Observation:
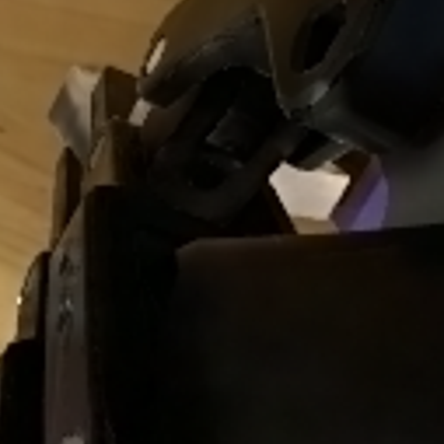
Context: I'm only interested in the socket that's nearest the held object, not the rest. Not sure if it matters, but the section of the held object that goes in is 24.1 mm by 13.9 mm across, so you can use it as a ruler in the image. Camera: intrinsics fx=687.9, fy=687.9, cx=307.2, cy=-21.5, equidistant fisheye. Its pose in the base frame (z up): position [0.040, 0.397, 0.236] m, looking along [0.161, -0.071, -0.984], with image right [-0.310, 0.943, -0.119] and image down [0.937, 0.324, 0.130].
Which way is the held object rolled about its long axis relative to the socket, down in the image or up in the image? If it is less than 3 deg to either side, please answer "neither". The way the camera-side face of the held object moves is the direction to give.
up
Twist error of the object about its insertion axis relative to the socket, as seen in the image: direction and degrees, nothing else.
counterclockwise 6.6°
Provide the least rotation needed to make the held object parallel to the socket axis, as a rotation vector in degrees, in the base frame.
[13, 2, 6]
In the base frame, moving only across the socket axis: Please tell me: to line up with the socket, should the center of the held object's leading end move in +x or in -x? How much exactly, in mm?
-x, 5.8 mm
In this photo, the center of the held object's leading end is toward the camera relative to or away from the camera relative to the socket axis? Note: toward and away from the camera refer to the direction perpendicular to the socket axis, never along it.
toward
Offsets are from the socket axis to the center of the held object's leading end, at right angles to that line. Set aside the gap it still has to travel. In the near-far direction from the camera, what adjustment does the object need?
Move it farther from the camera.
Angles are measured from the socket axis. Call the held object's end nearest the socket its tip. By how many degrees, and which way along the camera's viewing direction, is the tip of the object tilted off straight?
14.0° away from the camera
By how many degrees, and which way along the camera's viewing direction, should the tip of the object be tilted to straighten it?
14.0° toward the camera
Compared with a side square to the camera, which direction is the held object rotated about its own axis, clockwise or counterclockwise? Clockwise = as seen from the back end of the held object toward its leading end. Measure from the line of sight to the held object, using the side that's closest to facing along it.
clockwise
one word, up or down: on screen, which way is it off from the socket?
down
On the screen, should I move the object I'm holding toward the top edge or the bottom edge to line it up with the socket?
top
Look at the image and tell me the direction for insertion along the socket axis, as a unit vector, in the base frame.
[0.15, 0.82, -0.55]
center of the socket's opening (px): (335, 154)
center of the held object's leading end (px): (311, 176)
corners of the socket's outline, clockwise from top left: (329, 104), (373, 156), (341, 207), (302, 152)
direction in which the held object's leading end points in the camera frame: [0.63, 0.35, 0.69]
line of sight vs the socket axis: 52.6 deg
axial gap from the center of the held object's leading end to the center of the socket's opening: 8.5 mm
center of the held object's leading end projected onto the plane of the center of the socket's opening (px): (335, 181)
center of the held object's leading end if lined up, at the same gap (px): (311, 148)
